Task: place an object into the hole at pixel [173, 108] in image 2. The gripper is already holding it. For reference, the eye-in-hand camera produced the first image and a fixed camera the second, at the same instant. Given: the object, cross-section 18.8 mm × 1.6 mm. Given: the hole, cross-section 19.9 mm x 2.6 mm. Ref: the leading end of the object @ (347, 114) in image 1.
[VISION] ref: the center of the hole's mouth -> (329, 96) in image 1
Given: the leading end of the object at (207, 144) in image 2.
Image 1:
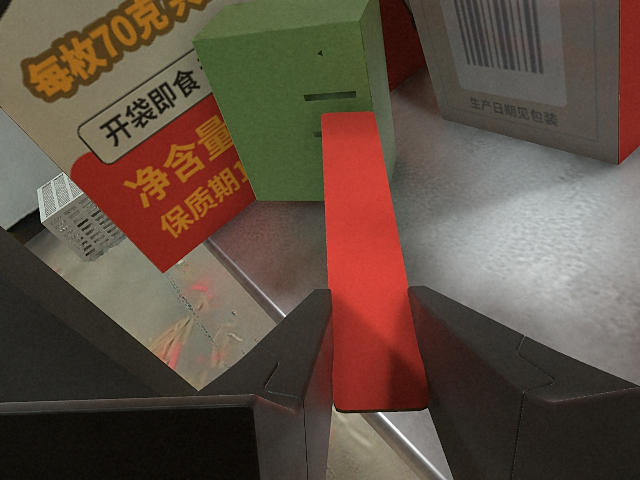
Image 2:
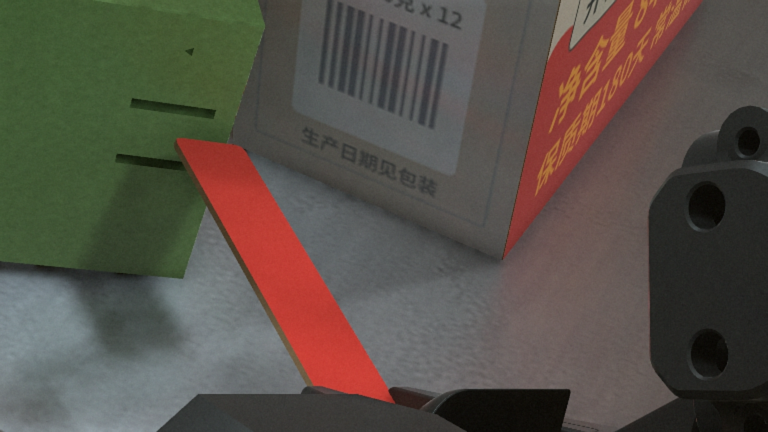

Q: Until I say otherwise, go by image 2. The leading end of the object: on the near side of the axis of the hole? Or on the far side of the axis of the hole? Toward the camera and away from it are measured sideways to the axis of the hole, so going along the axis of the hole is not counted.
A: Far side
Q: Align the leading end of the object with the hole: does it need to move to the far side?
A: No
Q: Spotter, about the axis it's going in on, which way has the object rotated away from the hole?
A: Clockwise
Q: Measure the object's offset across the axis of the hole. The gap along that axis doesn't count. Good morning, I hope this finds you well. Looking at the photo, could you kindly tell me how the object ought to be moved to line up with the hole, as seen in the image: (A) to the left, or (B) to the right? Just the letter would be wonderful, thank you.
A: A
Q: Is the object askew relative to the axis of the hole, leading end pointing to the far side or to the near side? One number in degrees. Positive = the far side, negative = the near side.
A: -8
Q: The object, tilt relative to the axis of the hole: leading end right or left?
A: Left
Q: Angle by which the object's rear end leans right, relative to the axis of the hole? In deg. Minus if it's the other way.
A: 13
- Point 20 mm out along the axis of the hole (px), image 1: (316, 127)
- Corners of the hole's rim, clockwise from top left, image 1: (303, 94), (355, 90), (356, 97), (305, 101)
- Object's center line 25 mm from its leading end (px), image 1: (352, 157)
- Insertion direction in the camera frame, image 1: [0.24, -0.73, 0.64]
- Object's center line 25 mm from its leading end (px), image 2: (249, 216)
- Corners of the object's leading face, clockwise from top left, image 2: (174, 136), (241, 145), (238, 150), (171, 142)
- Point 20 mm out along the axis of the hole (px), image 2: (183, 161)
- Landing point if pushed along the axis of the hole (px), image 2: (202, 124)
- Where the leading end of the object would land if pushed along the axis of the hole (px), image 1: (351, 102)
